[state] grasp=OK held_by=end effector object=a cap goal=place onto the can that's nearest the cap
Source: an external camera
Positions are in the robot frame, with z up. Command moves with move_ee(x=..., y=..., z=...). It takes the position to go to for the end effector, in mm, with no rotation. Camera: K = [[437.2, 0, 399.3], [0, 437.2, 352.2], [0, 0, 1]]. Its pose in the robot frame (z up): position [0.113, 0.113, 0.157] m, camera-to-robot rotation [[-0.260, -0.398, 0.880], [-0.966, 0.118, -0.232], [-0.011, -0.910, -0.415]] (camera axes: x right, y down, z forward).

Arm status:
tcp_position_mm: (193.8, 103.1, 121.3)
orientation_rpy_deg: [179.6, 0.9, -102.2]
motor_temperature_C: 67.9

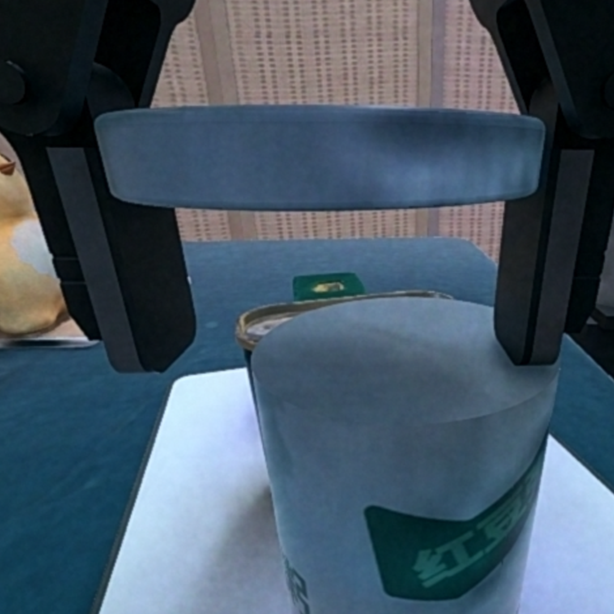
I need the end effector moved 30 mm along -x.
move_ee(x=163.8, y=103.1, z=121.3)
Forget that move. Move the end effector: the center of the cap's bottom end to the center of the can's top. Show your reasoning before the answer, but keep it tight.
Now at (193.8, 103.1, 121.3)
Move by (4.7, -13.4, -32.2)
x: 193.8 + 4.7 = 198.5
y: 103.1 - 13.4 = 89.7
z: 121.3 - 32.2 = 89.1
Final answer: move_ee(x=198.5, y=89.7, z=89.1)
